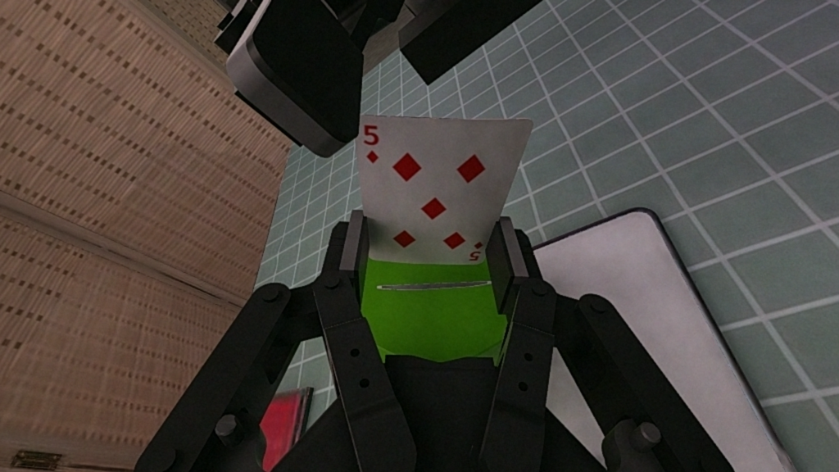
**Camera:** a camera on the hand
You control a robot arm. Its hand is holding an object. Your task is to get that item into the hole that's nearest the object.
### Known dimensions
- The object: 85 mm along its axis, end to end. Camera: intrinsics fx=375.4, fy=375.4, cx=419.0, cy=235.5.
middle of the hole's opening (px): (434, 286)
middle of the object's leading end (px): (425, 262)
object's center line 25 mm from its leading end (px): (429, 233)
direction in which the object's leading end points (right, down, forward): [-0.06, 0.56, 0.82]
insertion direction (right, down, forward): [0.04, 0.76, 0.65]
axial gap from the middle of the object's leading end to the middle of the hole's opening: 24 mm
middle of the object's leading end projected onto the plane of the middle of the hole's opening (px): (427, 295)
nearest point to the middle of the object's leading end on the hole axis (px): (433, 253)
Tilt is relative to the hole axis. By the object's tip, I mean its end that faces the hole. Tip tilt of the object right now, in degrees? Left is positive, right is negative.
+6°
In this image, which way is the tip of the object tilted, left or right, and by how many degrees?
Left, 6 degrees
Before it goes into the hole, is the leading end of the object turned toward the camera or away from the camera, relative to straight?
away
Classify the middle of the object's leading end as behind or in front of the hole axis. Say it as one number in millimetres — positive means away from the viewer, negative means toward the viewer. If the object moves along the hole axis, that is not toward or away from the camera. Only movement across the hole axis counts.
-6
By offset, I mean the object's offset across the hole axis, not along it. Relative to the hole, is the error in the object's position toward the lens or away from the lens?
Toward the lens
